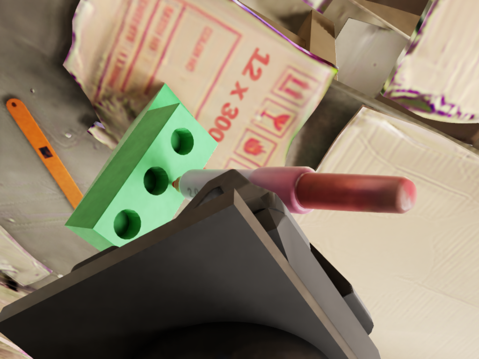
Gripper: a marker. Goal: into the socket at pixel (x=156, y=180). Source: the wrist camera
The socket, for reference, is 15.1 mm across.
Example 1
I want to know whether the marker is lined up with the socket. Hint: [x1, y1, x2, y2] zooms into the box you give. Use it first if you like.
[130, 140, 230, 240]
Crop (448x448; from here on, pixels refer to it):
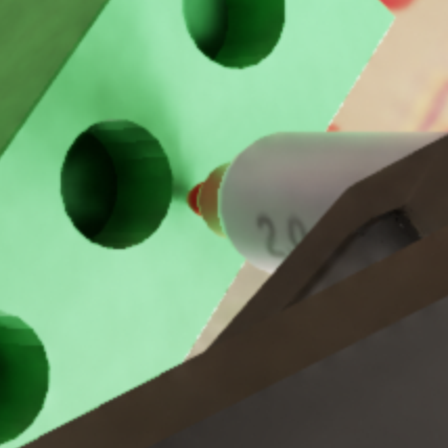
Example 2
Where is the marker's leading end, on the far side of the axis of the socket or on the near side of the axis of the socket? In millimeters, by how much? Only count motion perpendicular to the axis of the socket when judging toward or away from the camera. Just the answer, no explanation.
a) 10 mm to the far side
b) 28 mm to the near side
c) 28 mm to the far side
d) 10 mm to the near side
a
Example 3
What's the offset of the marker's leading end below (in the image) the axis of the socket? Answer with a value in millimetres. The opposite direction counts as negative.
2
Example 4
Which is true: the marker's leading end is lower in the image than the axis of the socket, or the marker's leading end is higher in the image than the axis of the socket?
lower
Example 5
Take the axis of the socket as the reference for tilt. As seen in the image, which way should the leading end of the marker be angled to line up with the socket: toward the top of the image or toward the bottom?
bottom
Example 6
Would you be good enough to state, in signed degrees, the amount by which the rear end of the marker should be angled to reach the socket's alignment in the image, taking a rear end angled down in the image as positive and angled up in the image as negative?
-2.1°
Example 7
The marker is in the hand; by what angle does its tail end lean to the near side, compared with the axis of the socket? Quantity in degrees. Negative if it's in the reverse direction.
3.0
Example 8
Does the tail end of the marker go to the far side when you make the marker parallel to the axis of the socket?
yes
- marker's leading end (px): x=193, y=198
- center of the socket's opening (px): x=117, y=184
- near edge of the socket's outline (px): x=59, y=185
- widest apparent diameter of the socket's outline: 130 px
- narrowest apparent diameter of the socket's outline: 111 px
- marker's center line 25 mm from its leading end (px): x=310, y=204
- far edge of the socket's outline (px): x=173, y=182
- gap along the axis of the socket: 1 mm
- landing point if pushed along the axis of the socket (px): x=189, y=198
